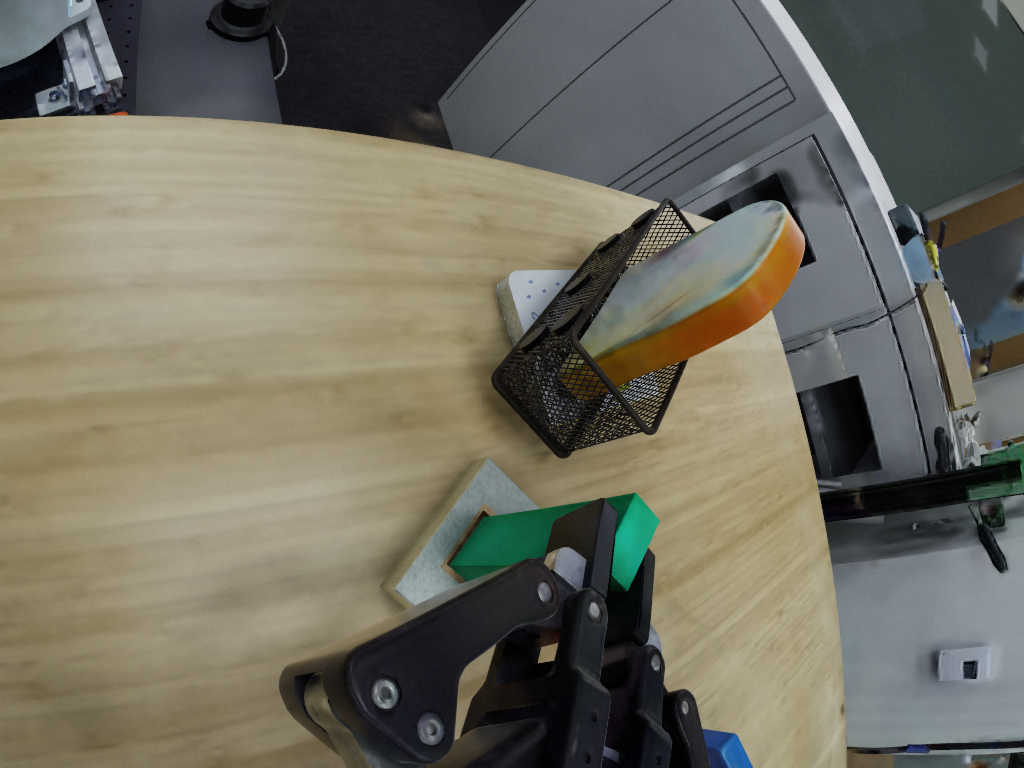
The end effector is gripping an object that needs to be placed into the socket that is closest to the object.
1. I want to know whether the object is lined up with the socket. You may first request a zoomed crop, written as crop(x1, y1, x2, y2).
crop(370, 438, 700, 768)
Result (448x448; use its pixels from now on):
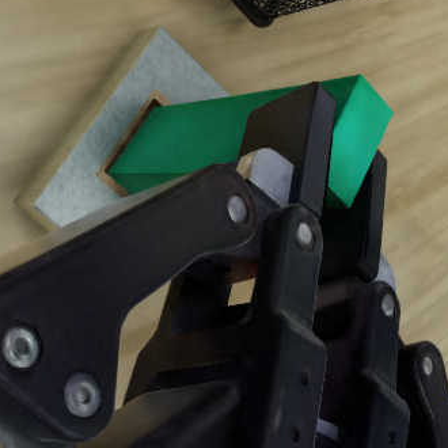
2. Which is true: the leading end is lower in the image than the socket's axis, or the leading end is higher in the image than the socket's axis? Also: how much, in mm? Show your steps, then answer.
Leading end at (146, 153), socket at (147, 149)
Gap along the axis ≈ 0.9 mm
Pushed straight in, it lands at (145, 153)
Its miss has a component of 4.2 px toward the bottom of the picture
Scale that way ≈ 3.02 px/mm
Offset = 4.2 / 3.02 = 1.4 mm
Answer: lower, 1.4 mm
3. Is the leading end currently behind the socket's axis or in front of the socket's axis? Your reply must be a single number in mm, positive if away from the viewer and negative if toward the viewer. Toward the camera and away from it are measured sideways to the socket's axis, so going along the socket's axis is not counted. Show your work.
Leading end at (146, 153), socket at (147, 149)
Gap along the axis ≈ 0.9 mm
Pushed straight in, it lands at (145, 153)
Its miss has a component of 2.6 px toward the viewer
Scale that way ≈ 2.61 px/mm
Offset = 2.6 / 2.61 = 1.0 mm
Answer: -1.0
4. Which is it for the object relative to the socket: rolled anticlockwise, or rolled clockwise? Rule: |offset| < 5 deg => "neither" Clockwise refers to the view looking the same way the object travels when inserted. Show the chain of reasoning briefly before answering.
Across its leading end, its midline runs from (122, 187) to (169, 120)
Matched to the socket, that would run from (123, 188) to (168, 120)
So it's rolled about 2° clockwise
Answer: neither
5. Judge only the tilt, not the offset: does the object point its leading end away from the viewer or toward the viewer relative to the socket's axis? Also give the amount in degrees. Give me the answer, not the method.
toward, 1 deg
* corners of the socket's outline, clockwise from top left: (154, 97), (188, 129), (140, 202), (103, 171)
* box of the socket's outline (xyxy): [103, 97, 188, 202]
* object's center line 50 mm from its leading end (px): (246, 148)
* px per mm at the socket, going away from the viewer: 2.6
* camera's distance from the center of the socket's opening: 23.5 cm
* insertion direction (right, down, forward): [-0.58, 0.27, 0.77]
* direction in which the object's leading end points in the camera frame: [-0.59, 0.28, 0.76]
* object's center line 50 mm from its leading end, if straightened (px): (244, 151)
